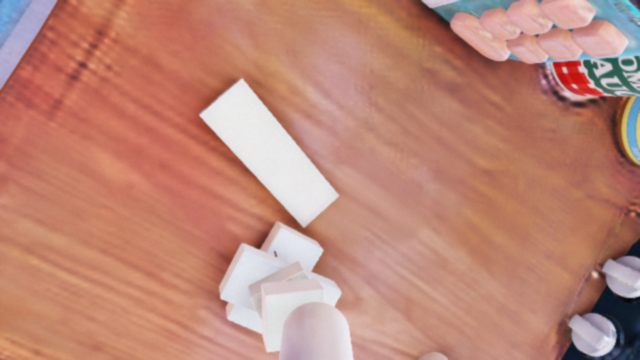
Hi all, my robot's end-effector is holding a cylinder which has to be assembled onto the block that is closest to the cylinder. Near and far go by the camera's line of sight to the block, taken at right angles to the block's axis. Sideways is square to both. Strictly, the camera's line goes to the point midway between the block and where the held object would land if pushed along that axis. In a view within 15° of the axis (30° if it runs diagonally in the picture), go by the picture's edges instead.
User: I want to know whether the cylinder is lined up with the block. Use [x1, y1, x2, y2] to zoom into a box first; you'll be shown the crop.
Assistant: [210, 210, 360, 360]
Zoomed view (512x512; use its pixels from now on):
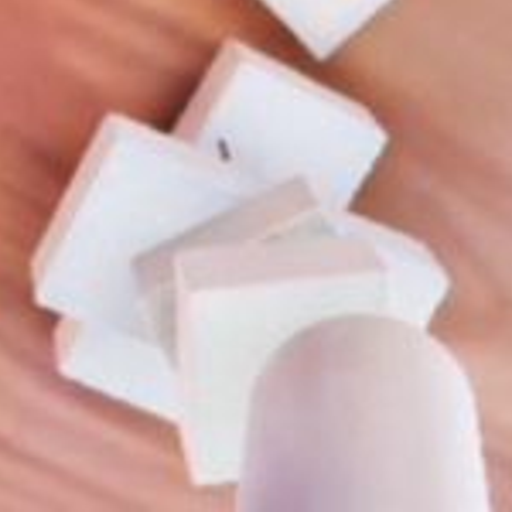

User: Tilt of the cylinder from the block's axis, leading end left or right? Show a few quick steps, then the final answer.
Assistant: Leading end at (361, 415)
10 mm back along its center line: (360, 457)
If it were straight, that would be at (380, 455)
The difference has a component of 19.3 px left
At about 7.98 px/mm, that's 19.3 / 7.98 = 2.4 mm
Its rear end leans asin(2.4 / 10) = 14° that way, so its leading end points right
Final answer: right

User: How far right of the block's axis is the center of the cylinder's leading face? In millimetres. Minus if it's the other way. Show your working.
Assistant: Leading end at (361, 415), block at (292, 378)
Gap along the axis ≈ 15.3 mm
Pushed straight on, it lands at (335, 361)
Its miss has a component of 46.0 px right
Scale that way ≈ 7.14 px/mm
Offset = 46.0 / 7.14 = 6.4 mm
Final answer: 6.4
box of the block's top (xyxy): [187, 269, 393, 488]
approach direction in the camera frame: [-0.25, -0.19, 0.95]
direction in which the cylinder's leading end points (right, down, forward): [0.00, -0.21, 0.98]
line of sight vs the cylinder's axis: 30°
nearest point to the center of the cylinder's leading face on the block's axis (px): (316, 434)
